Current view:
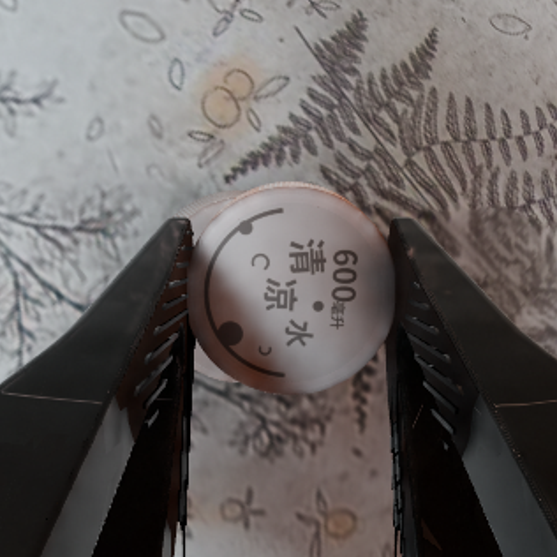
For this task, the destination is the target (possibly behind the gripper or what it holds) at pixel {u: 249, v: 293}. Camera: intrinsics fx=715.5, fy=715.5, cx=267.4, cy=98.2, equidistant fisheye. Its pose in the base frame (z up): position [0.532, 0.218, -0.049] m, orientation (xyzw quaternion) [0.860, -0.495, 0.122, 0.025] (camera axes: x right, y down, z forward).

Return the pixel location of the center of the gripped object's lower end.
(289,278)

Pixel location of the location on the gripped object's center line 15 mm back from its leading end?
(291,293)

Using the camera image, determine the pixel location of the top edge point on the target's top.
(249,196)

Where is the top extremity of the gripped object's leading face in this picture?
(289,181)

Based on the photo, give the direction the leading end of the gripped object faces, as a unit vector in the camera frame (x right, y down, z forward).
[0.01, 0.11, 0.99]

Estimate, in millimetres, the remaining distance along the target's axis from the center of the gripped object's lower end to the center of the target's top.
33.9 mm

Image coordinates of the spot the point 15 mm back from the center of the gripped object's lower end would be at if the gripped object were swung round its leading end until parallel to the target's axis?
(319,296)

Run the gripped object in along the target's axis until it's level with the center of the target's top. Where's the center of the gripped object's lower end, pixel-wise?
(243,249)

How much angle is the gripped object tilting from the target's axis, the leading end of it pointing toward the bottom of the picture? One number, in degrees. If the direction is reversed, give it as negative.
1.9

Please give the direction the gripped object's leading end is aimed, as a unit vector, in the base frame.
[0.09, -0.23, -0.97]

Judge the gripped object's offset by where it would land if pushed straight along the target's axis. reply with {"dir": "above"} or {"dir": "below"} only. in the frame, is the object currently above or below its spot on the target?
{"dir": "above"}

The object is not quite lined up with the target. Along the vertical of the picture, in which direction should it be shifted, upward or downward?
Downward

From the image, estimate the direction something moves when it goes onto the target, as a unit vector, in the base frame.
[0.00, 0.00, -1.00]

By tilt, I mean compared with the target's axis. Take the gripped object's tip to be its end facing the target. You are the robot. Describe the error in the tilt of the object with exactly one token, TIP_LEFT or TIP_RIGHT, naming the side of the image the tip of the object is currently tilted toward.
TIP_RIGHT

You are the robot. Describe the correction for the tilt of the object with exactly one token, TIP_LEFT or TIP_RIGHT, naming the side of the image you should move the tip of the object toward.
TIP_LEFT

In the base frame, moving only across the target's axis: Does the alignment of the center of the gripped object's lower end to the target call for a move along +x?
no
